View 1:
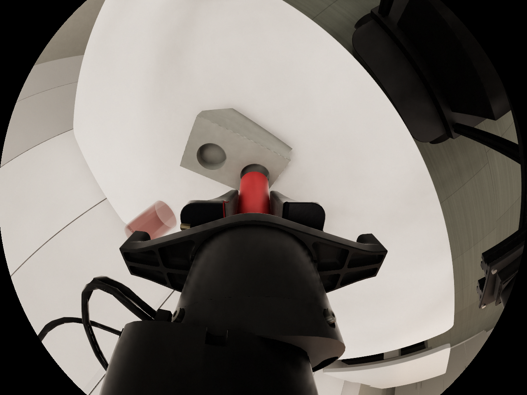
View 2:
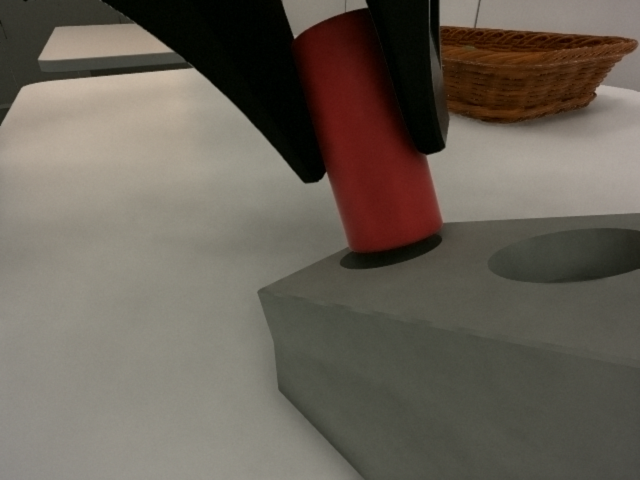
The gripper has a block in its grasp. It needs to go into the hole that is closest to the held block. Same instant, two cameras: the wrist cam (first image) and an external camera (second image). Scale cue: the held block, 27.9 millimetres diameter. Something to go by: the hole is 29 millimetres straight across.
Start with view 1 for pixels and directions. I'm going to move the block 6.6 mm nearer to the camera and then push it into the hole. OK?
Yes. It's already straight, so go ahead.

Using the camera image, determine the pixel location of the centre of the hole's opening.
(254, 176)

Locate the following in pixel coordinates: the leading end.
(254, 182)

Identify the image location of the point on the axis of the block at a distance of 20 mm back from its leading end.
(254, 195)

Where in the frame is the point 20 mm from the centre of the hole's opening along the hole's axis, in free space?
(254, 188)

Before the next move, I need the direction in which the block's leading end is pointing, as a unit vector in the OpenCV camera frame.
[-0.03, -0.66, 0.75]

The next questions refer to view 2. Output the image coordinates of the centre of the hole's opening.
(389, 249)

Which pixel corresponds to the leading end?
(395, 236)

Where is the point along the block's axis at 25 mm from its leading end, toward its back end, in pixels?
(372, 152)

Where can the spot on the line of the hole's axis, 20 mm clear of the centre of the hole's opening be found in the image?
(371, 180)

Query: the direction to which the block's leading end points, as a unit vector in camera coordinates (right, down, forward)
[0.29, 0.94, 0.19]

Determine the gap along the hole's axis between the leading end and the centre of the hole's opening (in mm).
2.0 mm

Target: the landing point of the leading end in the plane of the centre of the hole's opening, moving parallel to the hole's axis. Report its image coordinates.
(396, 242)

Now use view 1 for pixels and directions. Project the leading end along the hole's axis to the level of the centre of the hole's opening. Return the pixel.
(254, 181)
